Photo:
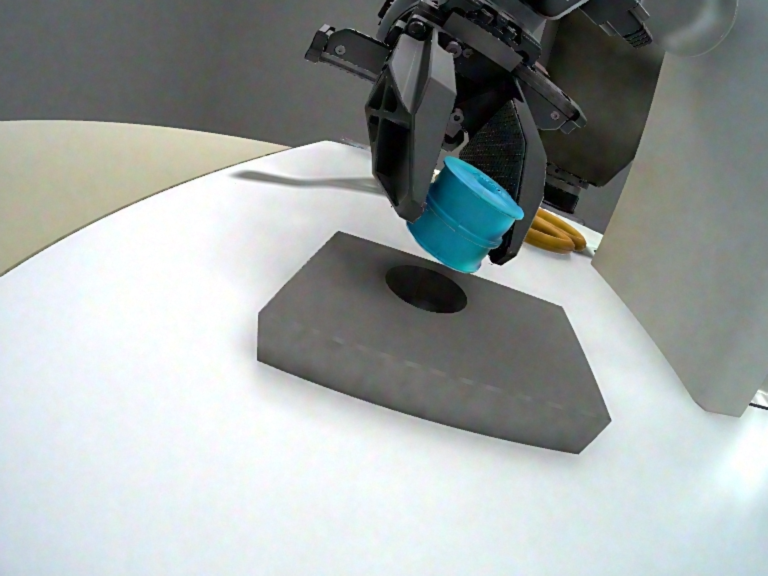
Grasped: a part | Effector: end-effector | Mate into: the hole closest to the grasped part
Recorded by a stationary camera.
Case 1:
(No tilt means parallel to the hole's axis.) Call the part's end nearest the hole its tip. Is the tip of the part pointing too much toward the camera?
No

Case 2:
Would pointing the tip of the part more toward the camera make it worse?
No

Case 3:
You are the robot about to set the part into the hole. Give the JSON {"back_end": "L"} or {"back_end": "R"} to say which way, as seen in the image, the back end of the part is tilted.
{"back_end": "R"}

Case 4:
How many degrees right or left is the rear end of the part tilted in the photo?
15.7° right.
